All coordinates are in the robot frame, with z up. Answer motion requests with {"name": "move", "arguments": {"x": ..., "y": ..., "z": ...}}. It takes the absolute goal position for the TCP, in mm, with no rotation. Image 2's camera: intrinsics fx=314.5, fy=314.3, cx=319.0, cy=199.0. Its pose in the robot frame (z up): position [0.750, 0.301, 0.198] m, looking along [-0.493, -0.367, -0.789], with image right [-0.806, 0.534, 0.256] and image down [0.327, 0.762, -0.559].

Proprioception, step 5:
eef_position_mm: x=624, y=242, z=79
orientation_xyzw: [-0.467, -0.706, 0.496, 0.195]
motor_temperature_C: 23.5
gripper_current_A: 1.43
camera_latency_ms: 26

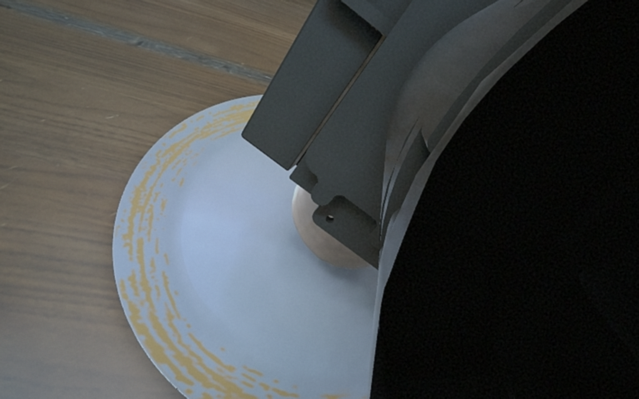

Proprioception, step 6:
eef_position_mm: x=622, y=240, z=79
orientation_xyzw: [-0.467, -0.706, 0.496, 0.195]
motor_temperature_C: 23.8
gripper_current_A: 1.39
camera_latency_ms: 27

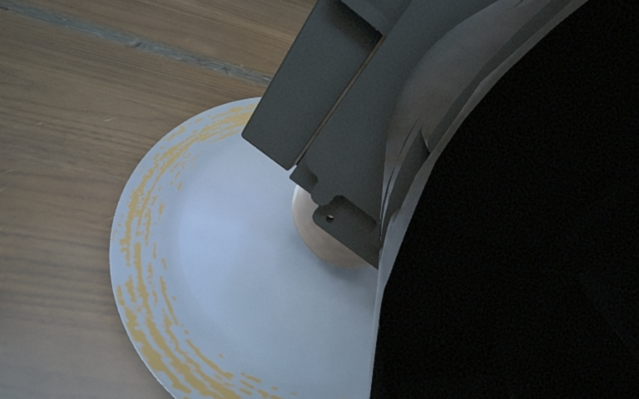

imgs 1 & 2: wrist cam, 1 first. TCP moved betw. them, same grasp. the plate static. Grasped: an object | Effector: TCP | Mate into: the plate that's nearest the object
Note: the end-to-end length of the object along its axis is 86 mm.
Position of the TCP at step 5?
x=624, y=242, z=79
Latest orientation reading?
[-0.467, -0.706, 0.496, 0.195]
